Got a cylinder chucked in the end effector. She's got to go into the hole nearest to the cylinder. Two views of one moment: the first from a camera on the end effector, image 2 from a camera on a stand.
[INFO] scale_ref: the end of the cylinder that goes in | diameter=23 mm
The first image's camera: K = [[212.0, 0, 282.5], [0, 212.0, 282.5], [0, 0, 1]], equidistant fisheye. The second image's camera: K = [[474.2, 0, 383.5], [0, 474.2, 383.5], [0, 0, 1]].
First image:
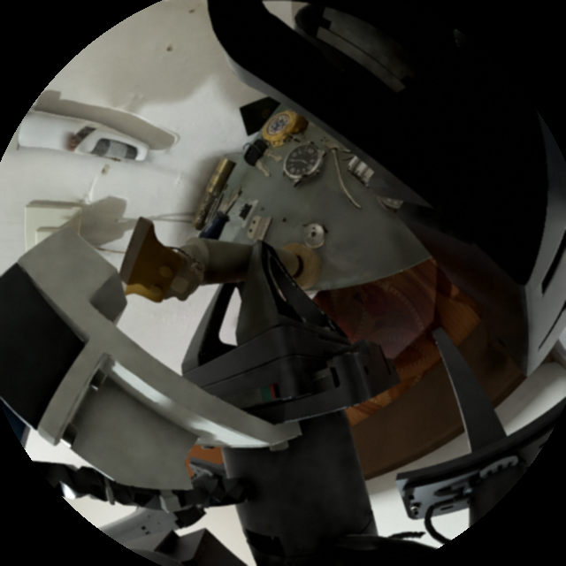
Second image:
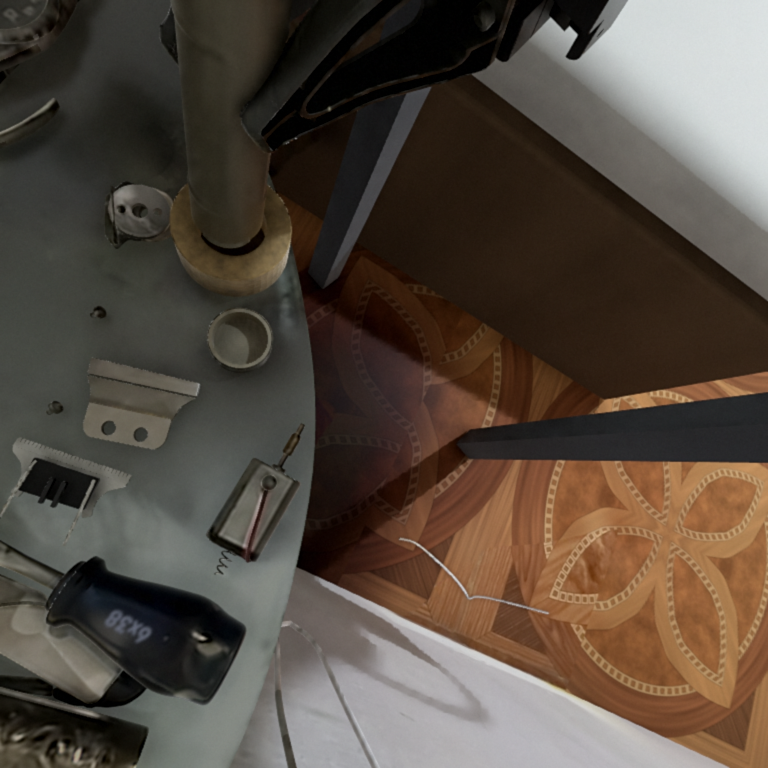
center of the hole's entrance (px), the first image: (291,266)
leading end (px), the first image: (289,263)
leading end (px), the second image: (227,224)
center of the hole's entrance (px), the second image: (232,224)
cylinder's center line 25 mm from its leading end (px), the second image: (228,176)
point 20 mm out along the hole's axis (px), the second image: (229,194)
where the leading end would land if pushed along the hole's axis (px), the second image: (227,227)
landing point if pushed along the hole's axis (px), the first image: (290,264)

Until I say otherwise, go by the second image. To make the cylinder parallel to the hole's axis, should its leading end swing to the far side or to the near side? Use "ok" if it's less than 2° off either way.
far side

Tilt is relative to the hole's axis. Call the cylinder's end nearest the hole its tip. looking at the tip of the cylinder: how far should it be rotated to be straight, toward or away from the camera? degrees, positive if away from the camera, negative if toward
+7.6°

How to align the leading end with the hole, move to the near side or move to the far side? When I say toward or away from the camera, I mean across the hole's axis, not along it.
far side

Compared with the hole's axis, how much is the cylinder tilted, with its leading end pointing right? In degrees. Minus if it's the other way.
-4.2

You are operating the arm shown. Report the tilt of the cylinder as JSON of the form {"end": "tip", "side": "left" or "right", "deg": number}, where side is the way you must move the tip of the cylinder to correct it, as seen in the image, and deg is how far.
{"end": "tip", "side": "right", "deg": 4.2}
